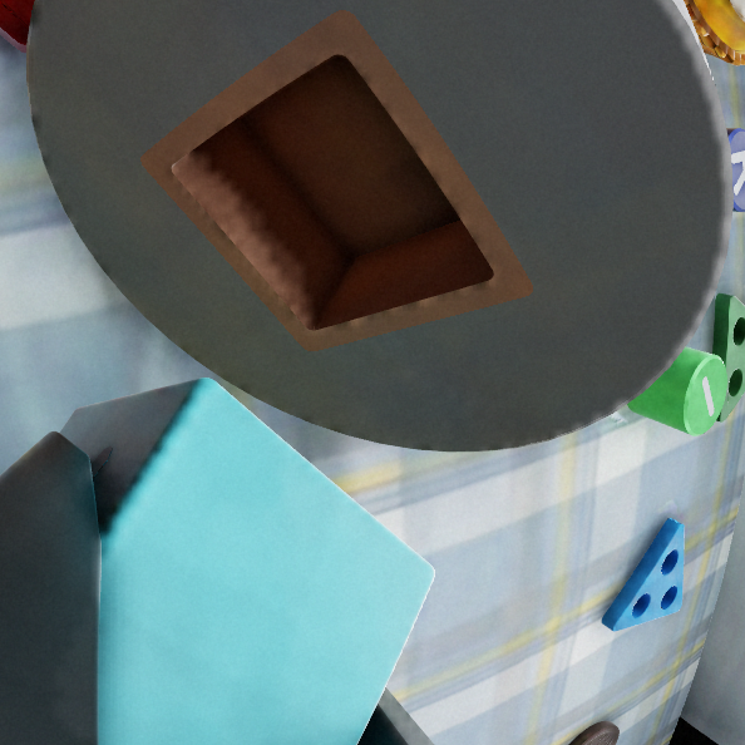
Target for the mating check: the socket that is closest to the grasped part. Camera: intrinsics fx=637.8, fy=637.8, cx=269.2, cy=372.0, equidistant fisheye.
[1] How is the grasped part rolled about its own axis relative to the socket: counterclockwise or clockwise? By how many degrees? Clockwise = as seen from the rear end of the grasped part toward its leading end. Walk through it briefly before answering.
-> Across its leading end, its midline runs from [127, 389] to [338, 555]
Matched to the socket, that would run from [131, 389] to [333, 554]
So it's rolled about 3° counterclockwise
Answer: counterclockwise, 3°

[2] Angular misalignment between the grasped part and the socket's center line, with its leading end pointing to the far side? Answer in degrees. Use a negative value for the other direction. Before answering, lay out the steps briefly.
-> If it were straight, the grasped part would be seen about 67° from end-on
It's seen about 74° from end-on
Its rear end leans 74 - 67 = 7° to the far side, so its leading end points to the near side
Answer: -7

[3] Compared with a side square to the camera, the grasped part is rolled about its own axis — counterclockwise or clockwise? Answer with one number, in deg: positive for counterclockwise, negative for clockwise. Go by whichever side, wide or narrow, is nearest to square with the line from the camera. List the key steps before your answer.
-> Across its leading end, its midline runs from [127, 389] to [338, 555]
Square to the camera, that would run from [114, 408] to [374, 553]
So it's rolled about 29° clockwise
Answer: -29

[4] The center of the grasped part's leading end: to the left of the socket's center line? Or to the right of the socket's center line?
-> right

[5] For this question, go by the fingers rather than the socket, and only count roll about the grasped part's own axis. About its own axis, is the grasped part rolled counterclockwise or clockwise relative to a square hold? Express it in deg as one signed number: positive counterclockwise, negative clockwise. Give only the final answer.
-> 2

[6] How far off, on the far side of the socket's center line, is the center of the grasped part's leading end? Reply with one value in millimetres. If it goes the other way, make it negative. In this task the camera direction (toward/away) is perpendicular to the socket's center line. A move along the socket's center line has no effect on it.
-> 4.0

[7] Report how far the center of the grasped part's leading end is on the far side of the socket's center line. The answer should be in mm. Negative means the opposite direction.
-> 4.0

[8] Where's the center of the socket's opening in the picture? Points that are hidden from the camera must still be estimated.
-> [323, 215]

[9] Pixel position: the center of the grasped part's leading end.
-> [243, 482]

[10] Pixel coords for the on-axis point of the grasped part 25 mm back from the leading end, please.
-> [115, 705]

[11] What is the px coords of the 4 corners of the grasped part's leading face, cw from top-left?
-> [77, 403], [209, 368], [443, 569], [261, 543]

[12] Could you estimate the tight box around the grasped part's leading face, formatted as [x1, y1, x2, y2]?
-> [77, 368, 443, 569]

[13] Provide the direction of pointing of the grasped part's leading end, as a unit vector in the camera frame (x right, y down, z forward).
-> [0.46, -0.77, 0.44]

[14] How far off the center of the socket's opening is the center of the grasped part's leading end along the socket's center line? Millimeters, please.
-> 34.1 mm

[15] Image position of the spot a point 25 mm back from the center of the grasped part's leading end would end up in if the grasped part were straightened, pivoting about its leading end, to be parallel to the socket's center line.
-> [114, 707]
